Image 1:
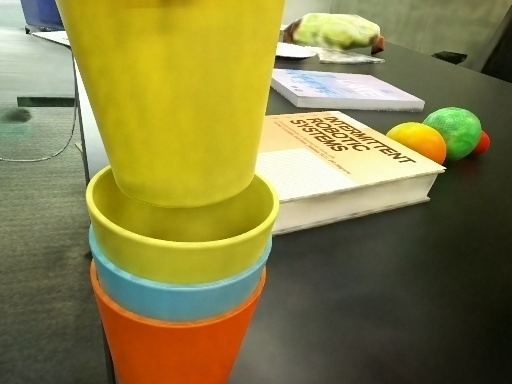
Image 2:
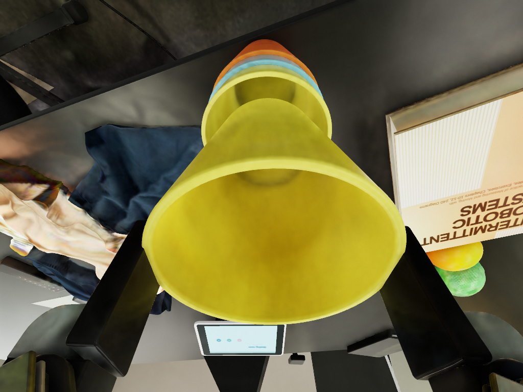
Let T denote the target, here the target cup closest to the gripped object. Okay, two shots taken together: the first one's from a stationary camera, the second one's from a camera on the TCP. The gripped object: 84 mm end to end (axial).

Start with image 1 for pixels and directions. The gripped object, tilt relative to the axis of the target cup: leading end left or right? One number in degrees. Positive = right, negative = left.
+7

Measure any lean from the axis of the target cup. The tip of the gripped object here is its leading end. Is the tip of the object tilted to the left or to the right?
The tip is tilted to the right.

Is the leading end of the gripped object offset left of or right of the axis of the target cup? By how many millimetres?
left, 0.4 mm
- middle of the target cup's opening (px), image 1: (186, 189)
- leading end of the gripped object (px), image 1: (186, 175)
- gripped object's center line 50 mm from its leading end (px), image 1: (178, 49)
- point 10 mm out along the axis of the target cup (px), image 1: (188, 168)
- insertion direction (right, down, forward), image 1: [-0.14, 0.87, 0.47]
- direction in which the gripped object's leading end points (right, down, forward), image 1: [-0.02, 0.87, 0.49]
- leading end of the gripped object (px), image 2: (267, 146)
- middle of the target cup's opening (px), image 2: (266, 140)
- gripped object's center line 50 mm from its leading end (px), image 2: (269, 200)
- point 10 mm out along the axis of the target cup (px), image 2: (266, 150)
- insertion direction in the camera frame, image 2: [0.00, -0.71, 0.70]
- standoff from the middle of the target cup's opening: 6.7 mm
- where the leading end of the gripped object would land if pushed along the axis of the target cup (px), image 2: (267, 140)
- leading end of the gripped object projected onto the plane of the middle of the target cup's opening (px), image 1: (185, 189)

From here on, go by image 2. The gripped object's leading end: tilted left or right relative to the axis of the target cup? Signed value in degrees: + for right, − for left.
0

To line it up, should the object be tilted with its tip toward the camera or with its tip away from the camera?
Tilt it 7° with its tip toward the camera.

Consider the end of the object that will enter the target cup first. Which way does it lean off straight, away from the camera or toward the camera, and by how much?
Away from the camera, 7°
